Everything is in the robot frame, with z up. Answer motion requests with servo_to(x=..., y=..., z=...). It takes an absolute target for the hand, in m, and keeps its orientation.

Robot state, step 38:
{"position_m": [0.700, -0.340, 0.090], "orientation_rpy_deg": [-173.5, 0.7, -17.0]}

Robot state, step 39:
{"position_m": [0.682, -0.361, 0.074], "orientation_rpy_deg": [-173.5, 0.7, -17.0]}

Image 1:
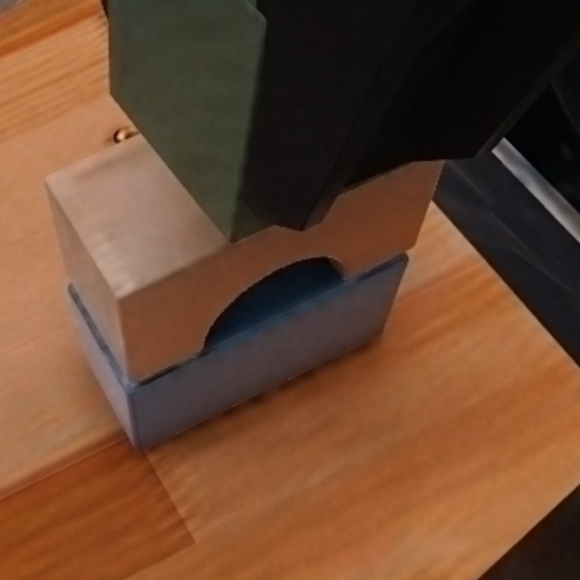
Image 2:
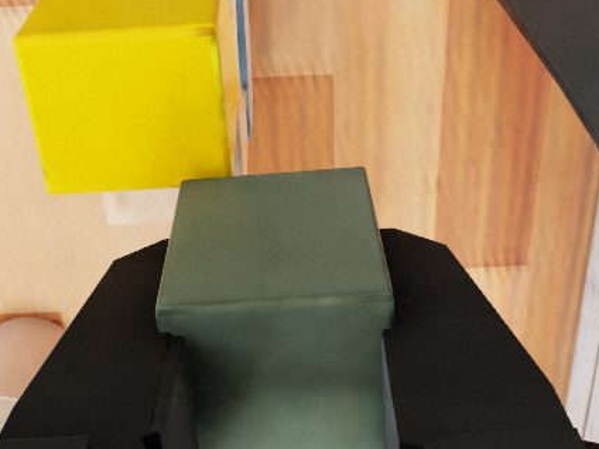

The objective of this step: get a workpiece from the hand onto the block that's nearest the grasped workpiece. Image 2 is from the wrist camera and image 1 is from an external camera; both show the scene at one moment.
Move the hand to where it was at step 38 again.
servo_to(x=0.700, y=-0.340, z=0.090)

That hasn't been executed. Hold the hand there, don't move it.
servo_to(x=0.682, y=-0.361, z=0.074)

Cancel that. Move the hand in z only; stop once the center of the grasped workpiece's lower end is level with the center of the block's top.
servo_to(x=0.682, y=-0.361, z=0.042)
